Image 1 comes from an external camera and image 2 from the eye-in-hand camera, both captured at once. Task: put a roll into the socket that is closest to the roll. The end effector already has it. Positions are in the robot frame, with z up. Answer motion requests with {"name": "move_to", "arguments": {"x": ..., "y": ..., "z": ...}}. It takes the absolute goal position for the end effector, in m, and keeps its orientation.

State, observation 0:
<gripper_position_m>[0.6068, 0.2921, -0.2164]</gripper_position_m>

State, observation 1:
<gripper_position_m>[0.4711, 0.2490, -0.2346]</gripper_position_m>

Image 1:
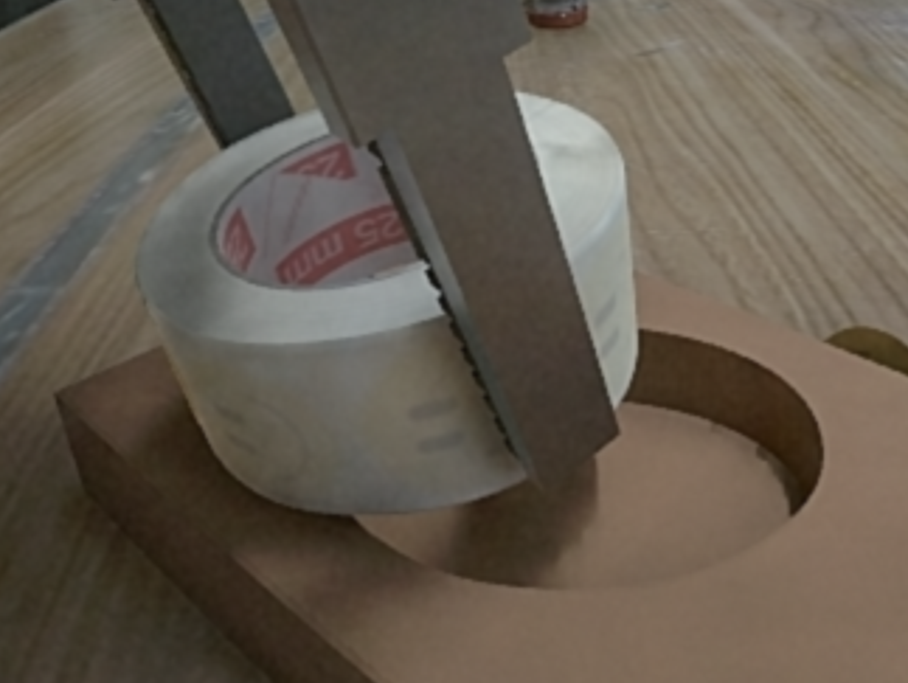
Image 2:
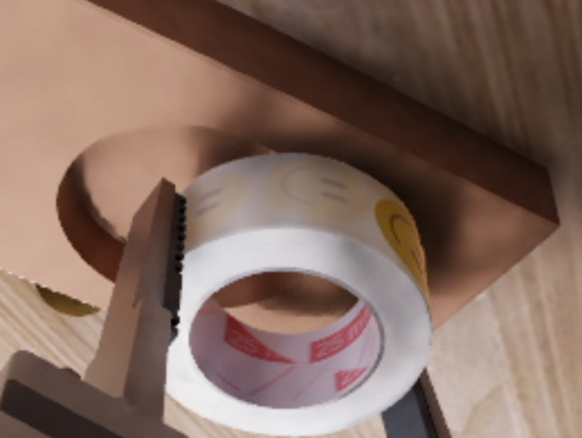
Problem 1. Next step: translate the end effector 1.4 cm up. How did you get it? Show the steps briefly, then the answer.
Now at [0.4711, 0.2490, -0.2346]
Move by [0.0000, 0.0000, 0.0140]
x: 0.4711 + 0.0000 = 0.4711
y: 0.2490 + 0.0000 = 0.2490
z: -0.2346 + 0.0140 = -0.2206
So: {"name": "move_to", "arguments": {"x": 0.4711, "y": 0.2490, "z": -0.2206}}

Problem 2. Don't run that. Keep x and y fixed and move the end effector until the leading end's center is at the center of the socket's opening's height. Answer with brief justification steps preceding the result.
Now at [0.4711, 0.2490, -0.2346]
Move by [0.0000, 0.0000, -0.0078]
x: 0.4711 + 0.0000 = 0.4711
y: 0.2490 + 0.0000 = 0.2490
z: -0.2346 - 0.0078 = -0.2424
So: {"name": "move_to", "arguments": {"x": 0.4711, "y": 0.2490, "z": -0.2424}}
